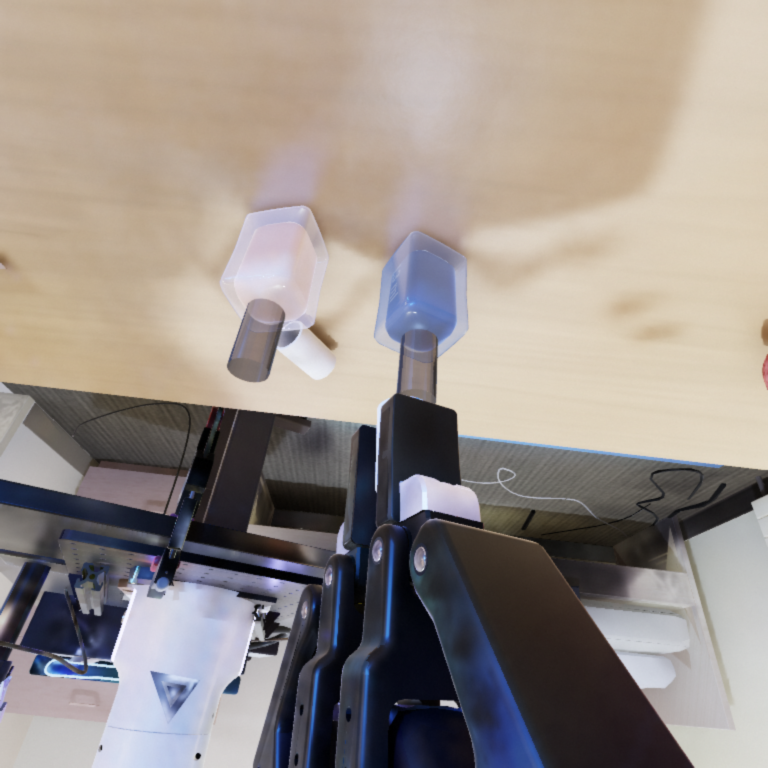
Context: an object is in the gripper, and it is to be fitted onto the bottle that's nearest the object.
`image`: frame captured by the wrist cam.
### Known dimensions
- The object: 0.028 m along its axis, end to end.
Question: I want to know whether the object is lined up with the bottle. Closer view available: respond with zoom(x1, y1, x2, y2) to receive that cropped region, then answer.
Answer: zoom(360, 360, 470, 470)
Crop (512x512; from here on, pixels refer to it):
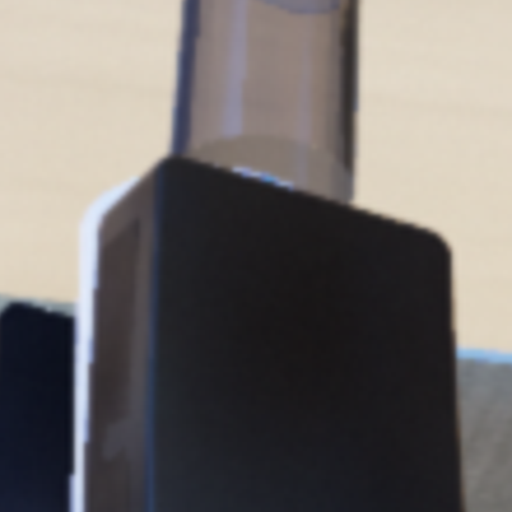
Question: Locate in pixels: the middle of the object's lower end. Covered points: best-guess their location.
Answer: (204, 233)
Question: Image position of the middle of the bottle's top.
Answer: (261, 187)
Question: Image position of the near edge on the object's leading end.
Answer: (207, 165)
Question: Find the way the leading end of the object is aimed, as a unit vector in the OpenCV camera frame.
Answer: [0.03, -0.82, 0.57]
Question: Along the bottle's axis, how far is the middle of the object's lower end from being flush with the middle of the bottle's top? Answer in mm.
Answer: 3.8 mm
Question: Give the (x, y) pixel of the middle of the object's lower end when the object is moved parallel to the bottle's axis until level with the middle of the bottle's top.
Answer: (208, 186)
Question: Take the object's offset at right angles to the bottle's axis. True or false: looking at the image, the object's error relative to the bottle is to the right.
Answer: False
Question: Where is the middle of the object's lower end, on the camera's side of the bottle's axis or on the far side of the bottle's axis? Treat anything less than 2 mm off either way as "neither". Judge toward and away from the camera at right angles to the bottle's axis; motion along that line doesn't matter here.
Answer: neither
